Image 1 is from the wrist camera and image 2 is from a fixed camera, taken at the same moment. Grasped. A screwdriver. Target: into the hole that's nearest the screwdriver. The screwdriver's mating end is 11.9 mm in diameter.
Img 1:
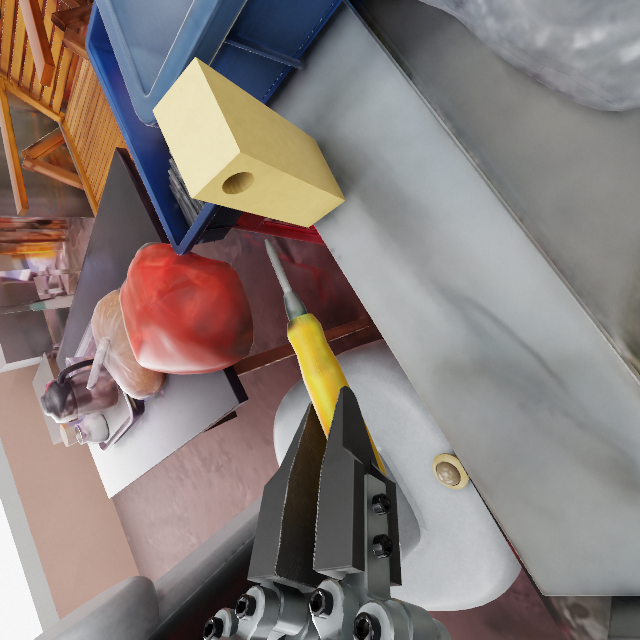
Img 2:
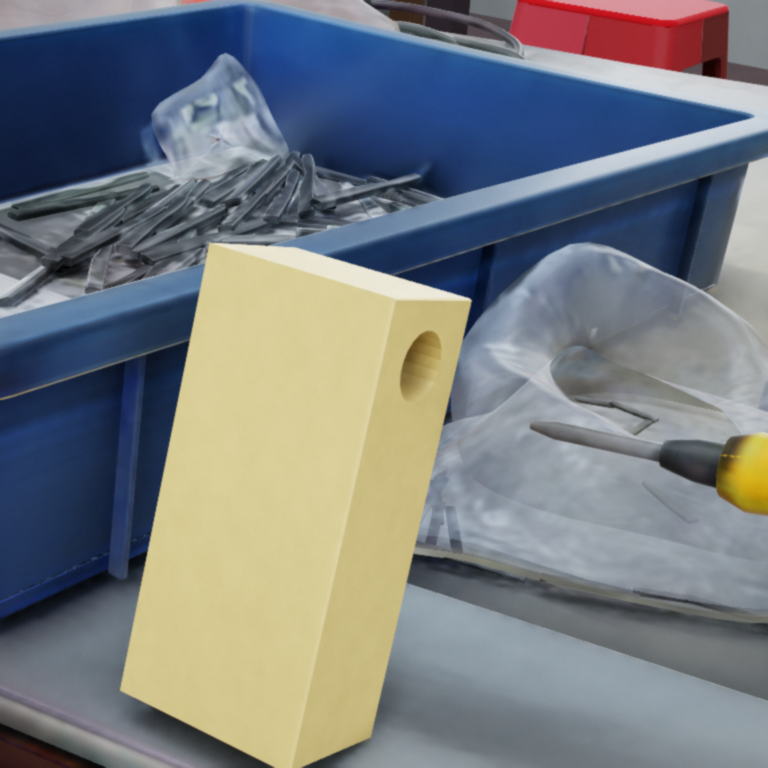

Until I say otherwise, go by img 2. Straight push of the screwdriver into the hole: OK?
Not yet. Swing the screwdriver's back end 6° toward the bottom of the picture, pivoting on its leading end. Shift the screwdriver 4.0 mm toward the top of the picture. Then push it straight in.
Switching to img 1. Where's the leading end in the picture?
[266, 239]
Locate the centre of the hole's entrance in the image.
[238, 183]
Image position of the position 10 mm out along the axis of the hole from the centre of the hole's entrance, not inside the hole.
[247, 203]
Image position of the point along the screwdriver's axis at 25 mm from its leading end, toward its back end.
[287, 291]
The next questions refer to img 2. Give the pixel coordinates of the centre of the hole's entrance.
[421, 367]
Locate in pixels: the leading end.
[531, 425]
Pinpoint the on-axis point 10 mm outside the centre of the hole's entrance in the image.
[464, 381]
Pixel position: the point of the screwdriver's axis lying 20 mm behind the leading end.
[631, 446]
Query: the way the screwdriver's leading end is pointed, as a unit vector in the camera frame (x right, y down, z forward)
[-0.85, -0.18, 0.50]
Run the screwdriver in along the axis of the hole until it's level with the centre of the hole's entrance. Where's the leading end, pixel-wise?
[412, 386]
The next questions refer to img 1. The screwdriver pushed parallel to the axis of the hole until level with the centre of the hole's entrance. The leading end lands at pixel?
[242, 187]
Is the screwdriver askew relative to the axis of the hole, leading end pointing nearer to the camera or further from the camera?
further
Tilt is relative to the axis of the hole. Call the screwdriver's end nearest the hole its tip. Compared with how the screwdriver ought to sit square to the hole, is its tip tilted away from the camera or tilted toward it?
Away from the camera
